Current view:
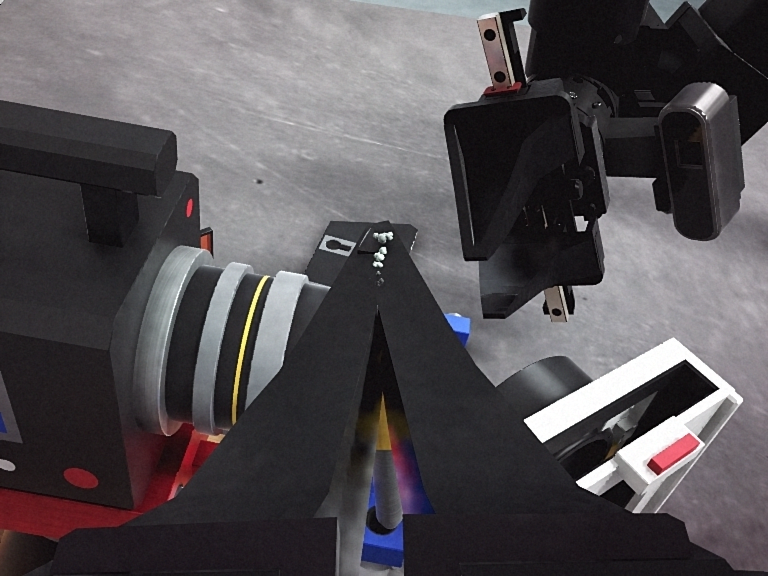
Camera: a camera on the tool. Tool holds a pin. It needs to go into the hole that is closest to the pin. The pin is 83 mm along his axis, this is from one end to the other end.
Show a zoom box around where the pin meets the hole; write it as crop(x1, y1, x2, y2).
crop(280, 396, 460, 576)
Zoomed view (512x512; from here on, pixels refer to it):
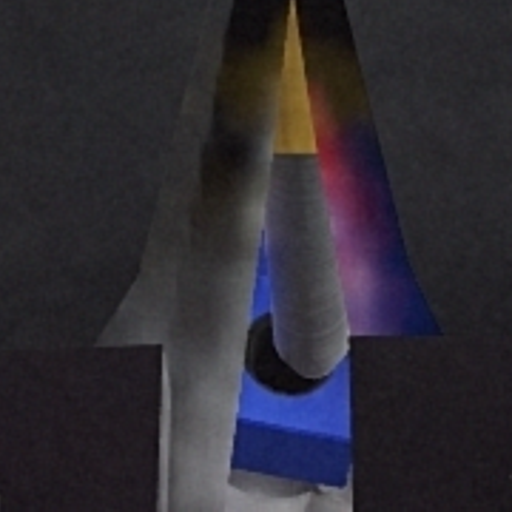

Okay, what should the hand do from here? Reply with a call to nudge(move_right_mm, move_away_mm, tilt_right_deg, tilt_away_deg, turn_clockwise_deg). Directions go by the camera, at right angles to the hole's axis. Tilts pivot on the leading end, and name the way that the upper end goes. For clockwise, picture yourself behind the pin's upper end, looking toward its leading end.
nudge(-2.4, 7.0, 8, 9, 0)

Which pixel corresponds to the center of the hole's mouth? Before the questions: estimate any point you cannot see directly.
(288, 352)

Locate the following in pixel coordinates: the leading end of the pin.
(313, 358)

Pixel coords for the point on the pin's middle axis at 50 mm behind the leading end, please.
(296, 76)

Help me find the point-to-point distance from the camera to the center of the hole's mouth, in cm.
22.3 cm

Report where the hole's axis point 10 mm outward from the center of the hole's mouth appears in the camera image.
(302, 297)

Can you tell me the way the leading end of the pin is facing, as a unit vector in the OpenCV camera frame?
[0.03, 0.65, 0.76]

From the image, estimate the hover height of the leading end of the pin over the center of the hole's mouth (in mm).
12.0 mm

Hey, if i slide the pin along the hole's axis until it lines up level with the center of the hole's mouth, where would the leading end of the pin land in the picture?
(296, 423)
